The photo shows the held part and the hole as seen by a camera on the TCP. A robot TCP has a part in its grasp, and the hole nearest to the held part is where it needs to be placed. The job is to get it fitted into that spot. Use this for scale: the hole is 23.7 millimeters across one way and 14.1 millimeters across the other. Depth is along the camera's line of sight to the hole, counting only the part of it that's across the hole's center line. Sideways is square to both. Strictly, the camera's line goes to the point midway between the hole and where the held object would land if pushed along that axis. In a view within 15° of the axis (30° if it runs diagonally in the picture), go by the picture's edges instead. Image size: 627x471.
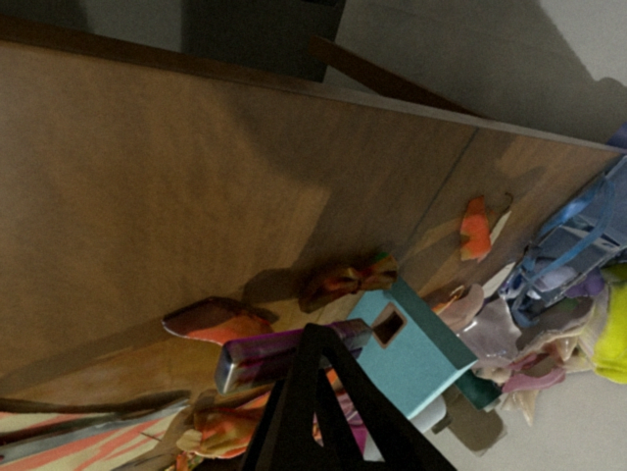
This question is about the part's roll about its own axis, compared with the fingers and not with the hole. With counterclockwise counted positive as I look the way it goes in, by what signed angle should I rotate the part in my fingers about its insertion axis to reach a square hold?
-13°
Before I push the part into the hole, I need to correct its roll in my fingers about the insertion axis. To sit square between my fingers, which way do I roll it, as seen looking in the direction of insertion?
Clockwise
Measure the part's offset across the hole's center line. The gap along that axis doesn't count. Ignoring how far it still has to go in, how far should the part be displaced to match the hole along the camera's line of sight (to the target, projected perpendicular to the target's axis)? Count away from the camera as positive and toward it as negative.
+2.7 mm
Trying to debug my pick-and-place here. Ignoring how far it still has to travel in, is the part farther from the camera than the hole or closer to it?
Closer
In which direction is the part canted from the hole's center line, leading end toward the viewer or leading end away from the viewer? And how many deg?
Toward, 1°
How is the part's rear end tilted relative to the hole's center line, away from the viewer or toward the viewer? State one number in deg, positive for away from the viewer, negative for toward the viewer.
+1
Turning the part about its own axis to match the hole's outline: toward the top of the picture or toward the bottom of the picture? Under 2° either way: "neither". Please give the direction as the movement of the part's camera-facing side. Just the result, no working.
Down
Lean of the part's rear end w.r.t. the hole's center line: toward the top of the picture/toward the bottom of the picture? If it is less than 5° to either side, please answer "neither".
neither
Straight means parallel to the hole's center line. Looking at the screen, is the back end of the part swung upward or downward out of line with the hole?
upward
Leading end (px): (361, 337)
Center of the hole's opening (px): (387, 325)
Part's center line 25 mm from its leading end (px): (328, 345)
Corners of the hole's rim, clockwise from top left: (389, 304), (404, 322), (384, 346), (371, 328)
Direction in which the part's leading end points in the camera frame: [0.78, 0.06, 0.62]
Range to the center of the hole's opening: 20.6 cm
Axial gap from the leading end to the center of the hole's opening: 29.7 mm
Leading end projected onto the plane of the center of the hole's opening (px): (391, 329)
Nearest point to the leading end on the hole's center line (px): (356, 333)
